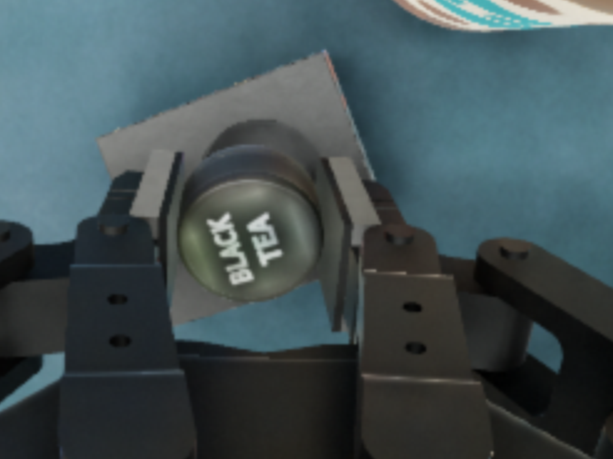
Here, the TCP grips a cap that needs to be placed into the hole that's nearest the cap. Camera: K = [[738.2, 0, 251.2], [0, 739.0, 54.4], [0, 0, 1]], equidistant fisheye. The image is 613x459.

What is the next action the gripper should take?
Tilt the cap's back end 7 degrees left and 12 degrees up in the image, pivoting on its leading end. Shift the cap 2 mm up in the image. Then push it straight in.
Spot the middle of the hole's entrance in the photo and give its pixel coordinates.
[261, 184]
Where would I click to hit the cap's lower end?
[249, 208]
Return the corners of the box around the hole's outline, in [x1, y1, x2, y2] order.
[197, 119, 326, 246]
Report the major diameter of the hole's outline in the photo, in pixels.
130
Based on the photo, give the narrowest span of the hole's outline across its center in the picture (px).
126
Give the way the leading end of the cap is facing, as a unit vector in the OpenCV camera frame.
[-0.01, -0.23, 0.97]
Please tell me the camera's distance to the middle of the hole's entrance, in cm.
17.9 cm
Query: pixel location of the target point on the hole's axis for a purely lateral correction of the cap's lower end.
[251, 201]
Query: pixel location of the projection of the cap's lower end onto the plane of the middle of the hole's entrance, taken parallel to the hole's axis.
[259, 191]
